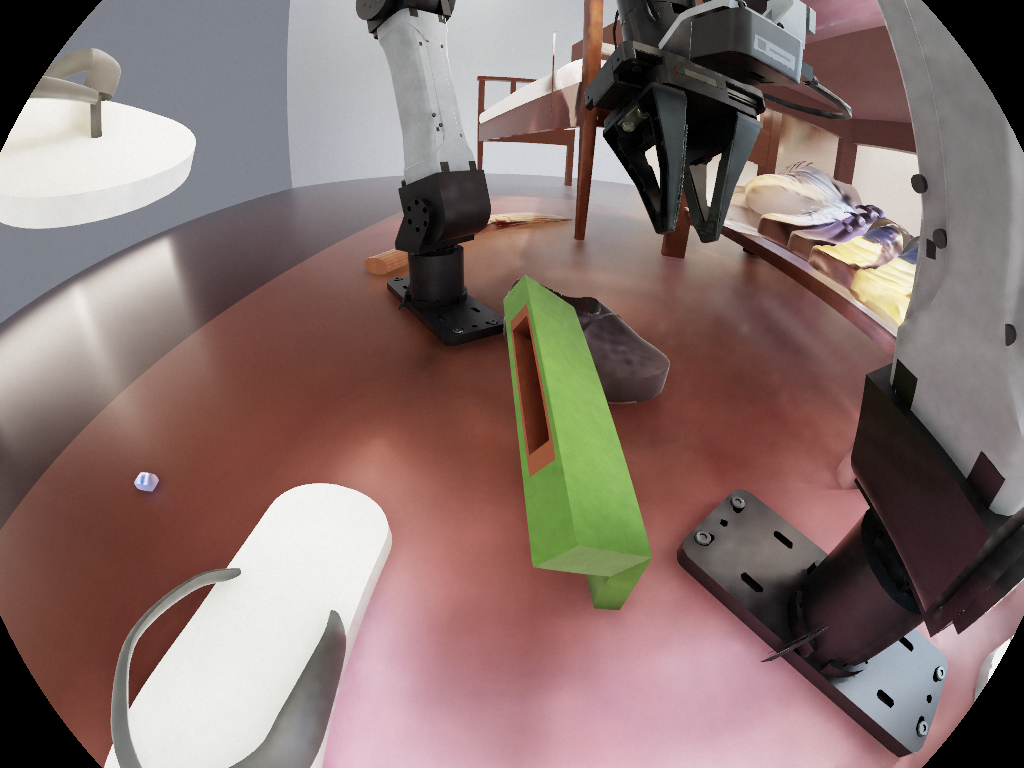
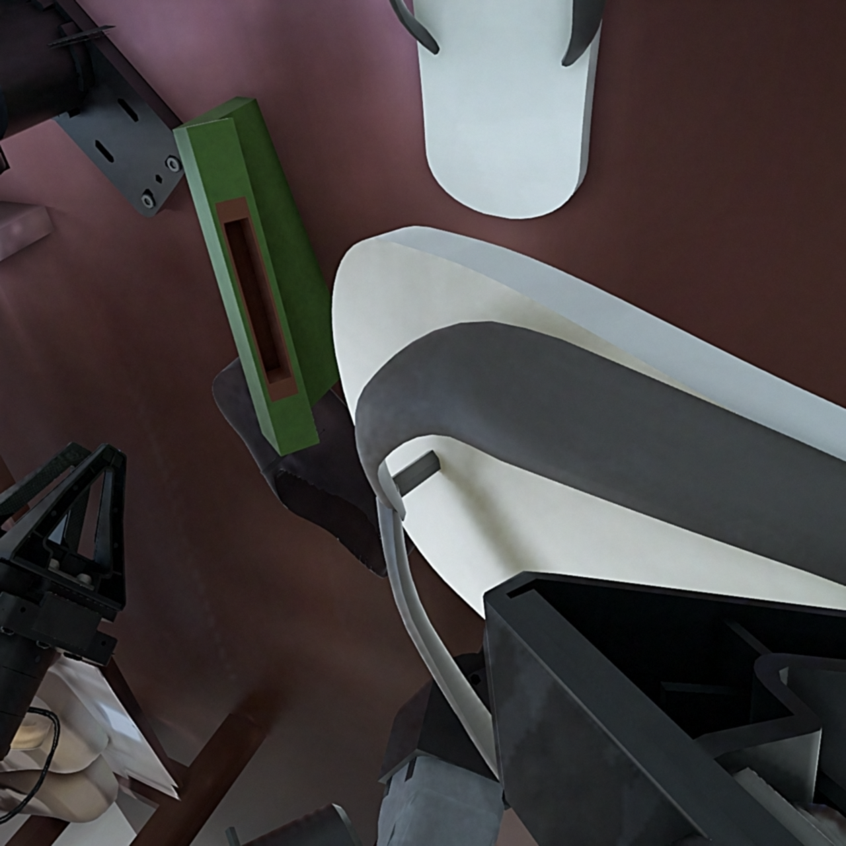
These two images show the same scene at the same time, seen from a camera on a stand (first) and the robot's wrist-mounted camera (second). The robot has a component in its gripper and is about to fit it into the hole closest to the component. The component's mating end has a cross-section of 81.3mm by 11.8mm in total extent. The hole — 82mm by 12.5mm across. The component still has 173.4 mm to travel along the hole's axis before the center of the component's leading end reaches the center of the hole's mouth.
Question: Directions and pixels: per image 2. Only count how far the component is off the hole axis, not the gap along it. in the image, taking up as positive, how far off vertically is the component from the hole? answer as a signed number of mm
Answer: +7.7 mm
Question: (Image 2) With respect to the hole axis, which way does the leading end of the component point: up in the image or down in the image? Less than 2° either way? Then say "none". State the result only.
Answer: up
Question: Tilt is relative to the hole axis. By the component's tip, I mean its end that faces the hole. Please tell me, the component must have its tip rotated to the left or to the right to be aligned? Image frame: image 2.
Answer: To the right.
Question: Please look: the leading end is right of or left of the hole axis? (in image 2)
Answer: left
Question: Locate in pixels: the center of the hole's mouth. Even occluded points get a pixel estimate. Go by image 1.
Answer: (527, 375)
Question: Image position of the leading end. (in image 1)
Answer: (161, 185)
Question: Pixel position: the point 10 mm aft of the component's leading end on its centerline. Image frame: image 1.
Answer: (145, 178)
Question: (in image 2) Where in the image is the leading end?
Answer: (356, 370)
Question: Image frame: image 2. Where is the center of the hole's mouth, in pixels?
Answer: (259, 303)
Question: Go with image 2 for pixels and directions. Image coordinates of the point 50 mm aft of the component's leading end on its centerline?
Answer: (442, 423)
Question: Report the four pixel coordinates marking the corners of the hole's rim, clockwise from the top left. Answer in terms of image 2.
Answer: (223, 223), (248, 216), (292, 376), (268, 384)
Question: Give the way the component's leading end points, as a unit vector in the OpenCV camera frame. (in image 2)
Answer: [-0.51, -0.32, 0.80]
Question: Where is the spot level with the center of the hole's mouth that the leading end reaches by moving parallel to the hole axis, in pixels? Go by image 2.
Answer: (236, 289)
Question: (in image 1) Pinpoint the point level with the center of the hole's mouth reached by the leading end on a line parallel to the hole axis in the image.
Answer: (543, 378)
